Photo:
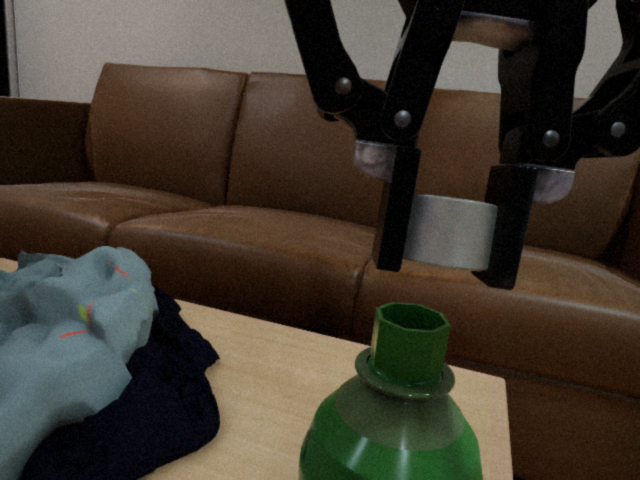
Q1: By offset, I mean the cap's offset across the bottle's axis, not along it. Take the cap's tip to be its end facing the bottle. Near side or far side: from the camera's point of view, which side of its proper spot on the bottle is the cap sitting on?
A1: Far side
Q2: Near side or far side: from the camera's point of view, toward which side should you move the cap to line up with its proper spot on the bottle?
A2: Near side
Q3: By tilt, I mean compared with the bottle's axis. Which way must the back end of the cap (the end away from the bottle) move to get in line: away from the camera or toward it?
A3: Toward it
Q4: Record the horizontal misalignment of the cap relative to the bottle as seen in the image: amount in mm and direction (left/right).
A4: 6 mm right
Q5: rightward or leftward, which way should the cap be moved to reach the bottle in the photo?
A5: leftward
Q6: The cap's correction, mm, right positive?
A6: -6 mm
